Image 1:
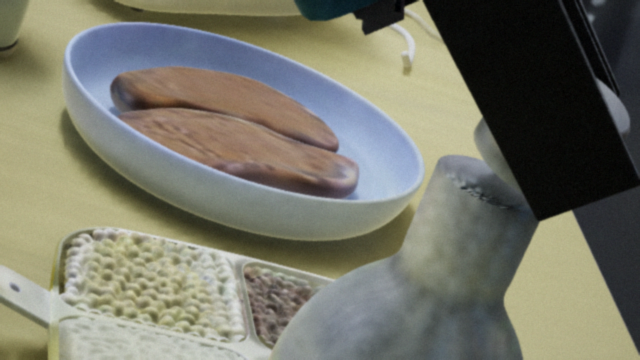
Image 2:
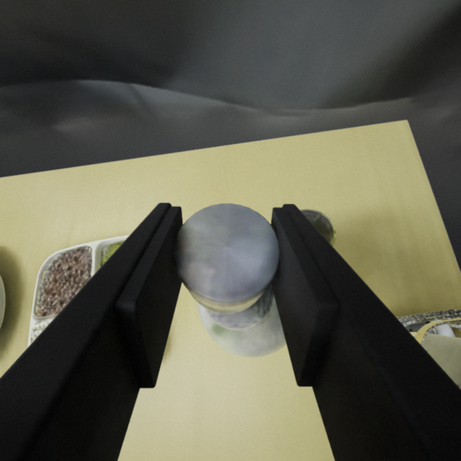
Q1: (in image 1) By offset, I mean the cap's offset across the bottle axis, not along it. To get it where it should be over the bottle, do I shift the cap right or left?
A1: left

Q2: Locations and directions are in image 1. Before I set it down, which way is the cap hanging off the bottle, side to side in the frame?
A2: Right

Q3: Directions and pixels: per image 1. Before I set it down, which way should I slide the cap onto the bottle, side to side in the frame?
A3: Left

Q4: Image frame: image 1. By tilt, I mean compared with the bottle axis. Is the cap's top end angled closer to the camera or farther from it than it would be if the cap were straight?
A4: It's angled closer to the camera.

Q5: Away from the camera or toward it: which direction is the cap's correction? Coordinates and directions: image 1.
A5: Toward the camera.

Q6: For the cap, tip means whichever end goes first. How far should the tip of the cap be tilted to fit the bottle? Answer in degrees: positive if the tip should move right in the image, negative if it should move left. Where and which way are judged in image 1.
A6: +9.7°

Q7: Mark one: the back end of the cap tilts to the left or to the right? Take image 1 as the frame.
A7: right

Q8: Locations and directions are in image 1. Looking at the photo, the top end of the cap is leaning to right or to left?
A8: right
